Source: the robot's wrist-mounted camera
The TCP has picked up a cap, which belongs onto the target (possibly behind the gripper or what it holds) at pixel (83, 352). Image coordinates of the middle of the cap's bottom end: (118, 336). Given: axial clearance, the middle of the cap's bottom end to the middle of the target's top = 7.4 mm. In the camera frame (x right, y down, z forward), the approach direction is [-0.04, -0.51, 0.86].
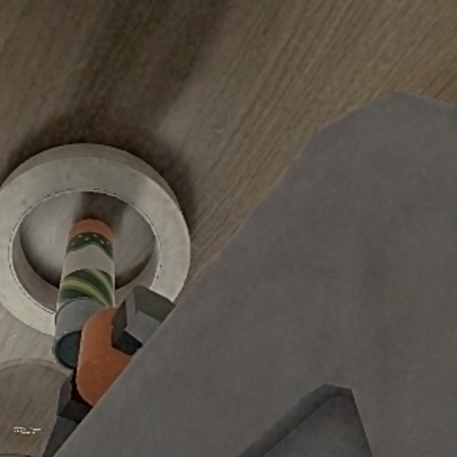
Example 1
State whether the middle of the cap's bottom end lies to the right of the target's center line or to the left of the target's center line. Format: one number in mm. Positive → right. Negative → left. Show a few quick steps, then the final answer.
Leading end at (118, 336), target at (83, 352)
Gap along the axis ≈ 7.4 mm
Pushed straight on, it lands at (117, 324)
Its miss has a component of 34.0 px right
Scale that way ≈ 2.56 px/mm
Offset = 34.0 / 2.56 = 13.3 mm
Answer: 13.3
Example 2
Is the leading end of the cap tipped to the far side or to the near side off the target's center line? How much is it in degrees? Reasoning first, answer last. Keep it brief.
Leading end at (118, 336)
20 mm back along its center line: (117, 375)
If it were straight, that would be at (119, 376)
The difference has a component of 1.3 px to the near side
At about 2.22 px/mm, that's 1.3 / 2.22 = 0.6 mm
Its back end leans asin(0.6 / 20) = 2° that way, so its leading end points to the far side
Answer: far side, 2°
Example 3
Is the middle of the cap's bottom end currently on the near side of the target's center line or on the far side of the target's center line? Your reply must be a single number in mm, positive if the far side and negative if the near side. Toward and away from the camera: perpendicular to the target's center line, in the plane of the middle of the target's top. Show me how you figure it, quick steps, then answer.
Leading end at (118, 336), target at (83, 352)
Gap along the axis ≈ 7.4 mm
Pushed straight on, it lands at (117, 324)
Its miss has a component of 28.3 px to the near side
Scale that way ≈ 1.98 px/mm
Offset = 28.3 / 1.98 = 14.3 mm
Answer: -14.3
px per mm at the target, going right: 2.5
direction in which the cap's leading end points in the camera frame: [0.00, -0.48, 0.88]
